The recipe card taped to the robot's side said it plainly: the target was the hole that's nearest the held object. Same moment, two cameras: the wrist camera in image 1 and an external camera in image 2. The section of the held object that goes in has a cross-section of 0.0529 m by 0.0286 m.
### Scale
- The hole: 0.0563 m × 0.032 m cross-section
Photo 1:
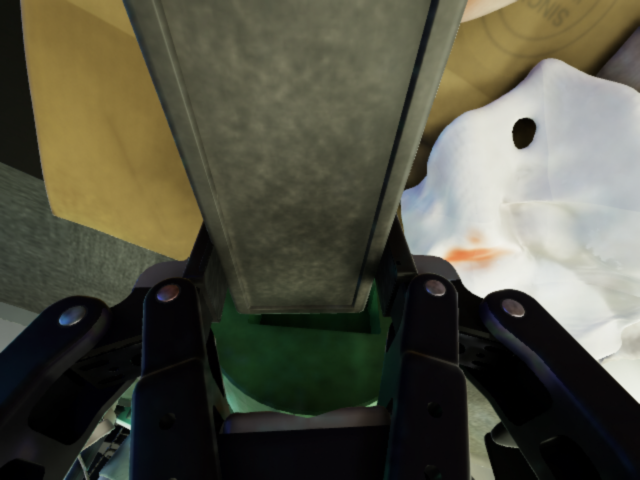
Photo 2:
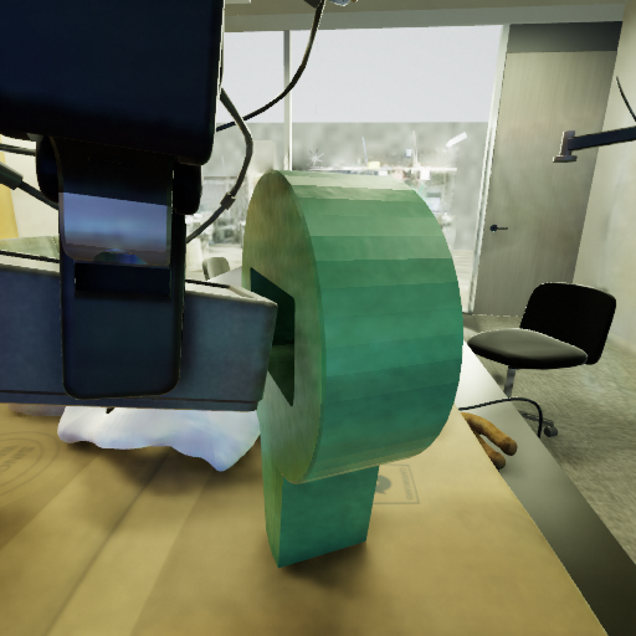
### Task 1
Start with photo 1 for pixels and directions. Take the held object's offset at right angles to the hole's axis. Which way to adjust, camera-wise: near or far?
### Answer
Near.

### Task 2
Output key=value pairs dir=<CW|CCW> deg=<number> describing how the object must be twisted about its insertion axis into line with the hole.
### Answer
dir=CW deg=6.5

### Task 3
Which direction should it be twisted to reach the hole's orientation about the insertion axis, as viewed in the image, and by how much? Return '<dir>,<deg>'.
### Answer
clockwise,6.5

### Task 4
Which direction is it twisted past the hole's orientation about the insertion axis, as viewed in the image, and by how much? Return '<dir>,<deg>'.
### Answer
counterclockwise,6.5

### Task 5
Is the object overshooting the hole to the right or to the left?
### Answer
left

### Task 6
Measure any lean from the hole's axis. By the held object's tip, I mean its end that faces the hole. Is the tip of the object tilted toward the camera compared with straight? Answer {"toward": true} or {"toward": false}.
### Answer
{"toward": false}

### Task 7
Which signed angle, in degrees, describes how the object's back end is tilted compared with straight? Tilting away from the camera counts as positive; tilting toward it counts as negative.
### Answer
-11.5°

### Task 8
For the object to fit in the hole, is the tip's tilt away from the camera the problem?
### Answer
Yes
